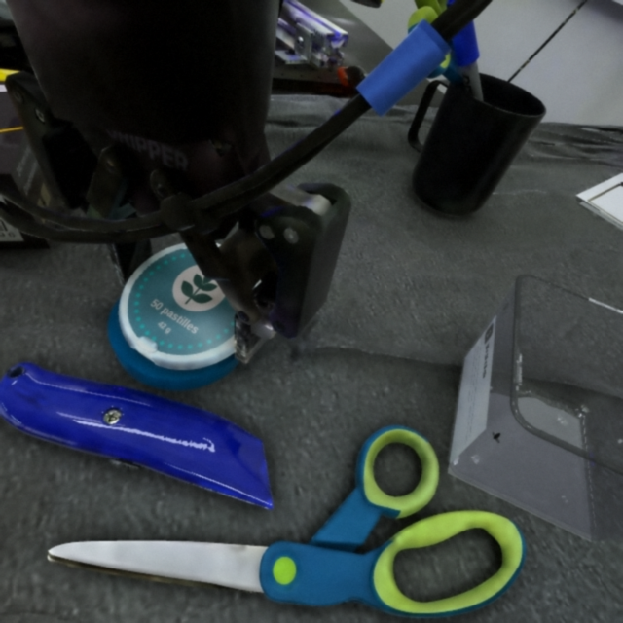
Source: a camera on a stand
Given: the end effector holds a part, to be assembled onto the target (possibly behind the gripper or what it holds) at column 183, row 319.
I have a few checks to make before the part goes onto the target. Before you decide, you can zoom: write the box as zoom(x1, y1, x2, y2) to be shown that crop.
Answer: zoom(30, 160, 320, 450)
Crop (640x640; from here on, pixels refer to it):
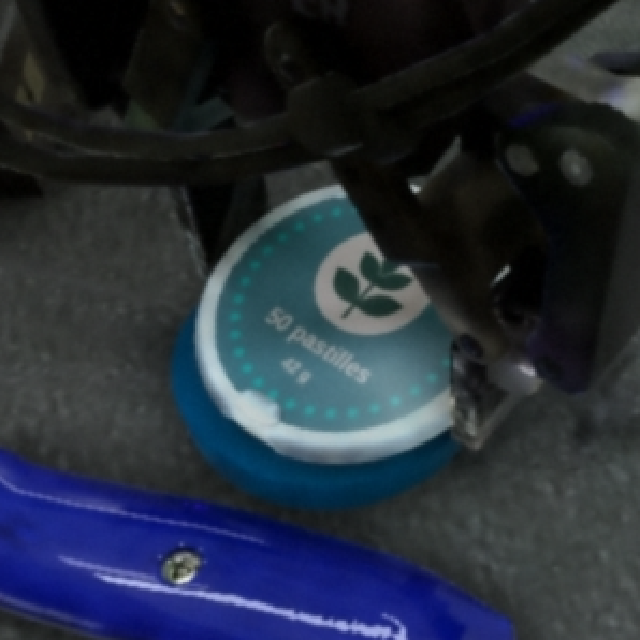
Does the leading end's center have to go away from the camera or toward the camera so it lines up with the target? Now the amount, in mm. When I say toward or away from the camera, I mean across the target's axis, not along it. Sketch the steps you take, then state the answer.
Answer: Leading end at (360, 314), target at (337, 352)
Gap along the axis ≈ 13.6 mm
Pushed straight on, it lands at (361, 348)
Its miss has a component of 2.7 px away from the camera
Scale that way ≈ 3.03 px/mm
Offset = 2.7 / 3.03 = 0.9 mm
Final answer: toward, 0.9 mm
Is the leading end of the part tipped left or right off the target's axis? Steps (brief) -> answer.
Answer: Leading end at (360, 314)
10 mm back along its center line: (349, 295)
If it were straight, that would be at (358, 288)
The difference has a component of 9.9 px left
At about 4.36 px/mm, that's 9.9 / 4.36 = 2.3 mm
Its top leans asin(2.3 / 10) = 13° that way, so its leading end points right
Final answer: right
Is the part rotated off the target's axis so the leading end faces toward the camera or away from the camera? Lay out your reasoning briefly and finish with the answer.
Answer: Leading end at (360, 314)
10 mm back along its center line: (349, 295)
If it were straight, that would be at (358, 288)
The difference has a component of 5.3 px toward the camera
At about 3.12 px/mm, that's 5.3 / 3.12 = 1.7 mm
Its top leans asin(1.7 / 10) = 10° that way, so its leading end points away from the camera
Final answer: away
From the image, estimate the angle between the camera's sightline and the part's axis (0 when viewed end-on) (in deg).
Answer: 32 deg
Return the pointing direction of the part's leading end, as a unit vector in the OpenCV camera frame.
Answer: [-0.02, 0.45, 0.89]
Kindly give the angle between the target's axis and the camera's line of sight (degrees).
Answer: 38 deg
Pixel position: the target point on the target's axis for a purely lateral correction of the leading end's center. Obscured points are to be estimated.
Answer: (334, 318)
